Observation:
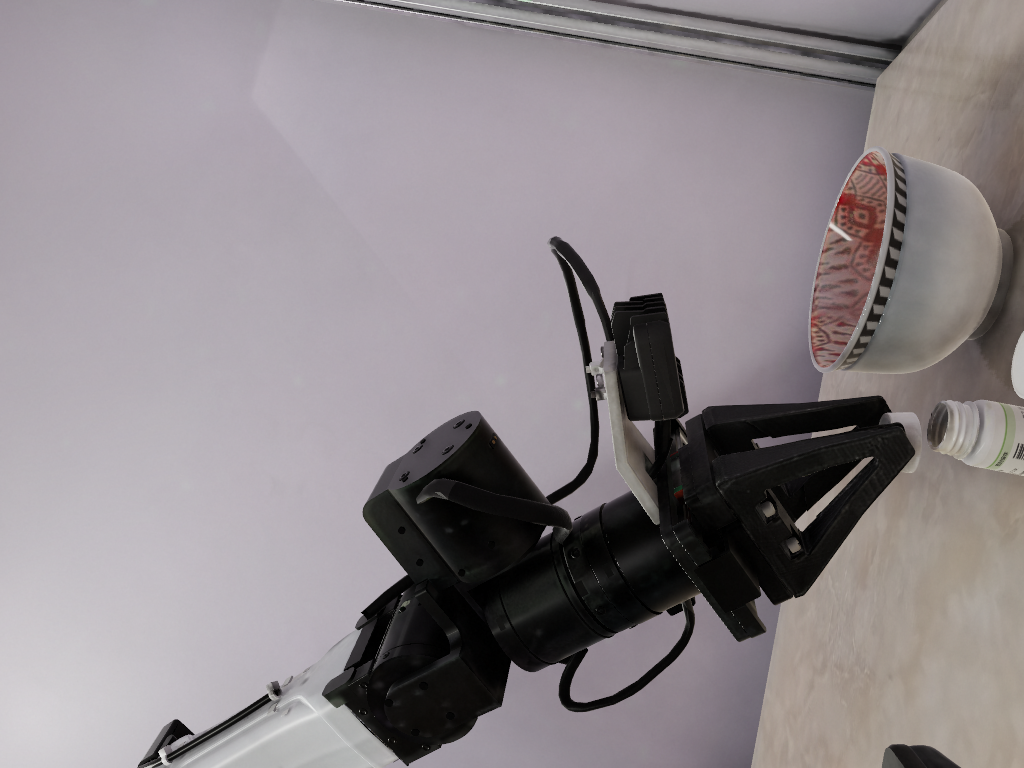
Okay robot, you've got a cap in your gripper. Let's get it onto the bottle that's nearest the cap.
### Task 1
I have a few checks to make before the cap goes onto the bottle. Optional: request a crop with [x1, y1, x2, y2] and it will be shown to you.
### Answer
[850, 340, 1010, 500]
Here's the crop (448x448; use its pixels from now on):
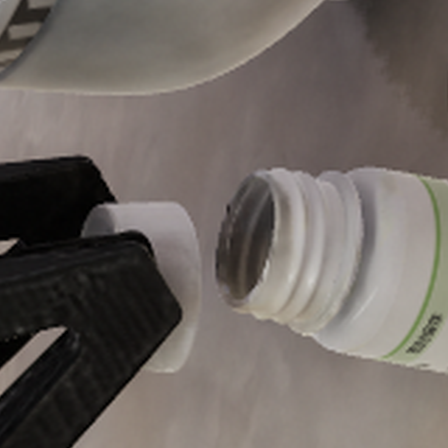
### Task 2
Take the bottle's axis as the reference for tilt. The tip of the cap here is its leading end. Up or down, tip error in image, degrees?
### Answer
Up 9°
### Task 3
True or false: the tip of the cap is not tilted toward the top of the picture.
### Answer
False
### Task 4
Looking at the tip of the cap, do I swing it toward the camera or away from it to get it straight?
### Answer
Away
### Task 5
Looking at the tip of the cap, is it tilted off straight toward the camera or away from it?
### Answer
Toward
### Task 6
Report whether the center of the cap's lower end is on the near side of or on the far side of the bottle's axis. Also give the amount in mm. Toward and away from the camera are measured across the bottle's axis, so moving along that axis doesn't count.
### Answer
0.7 mm to the near side
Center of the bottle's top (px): [245, 239]
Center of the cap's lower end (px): [173, 287]
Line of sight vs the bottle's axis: 69°
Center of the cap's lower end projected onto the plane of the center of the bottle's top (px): [235, 299]
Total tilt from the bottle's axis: 9°
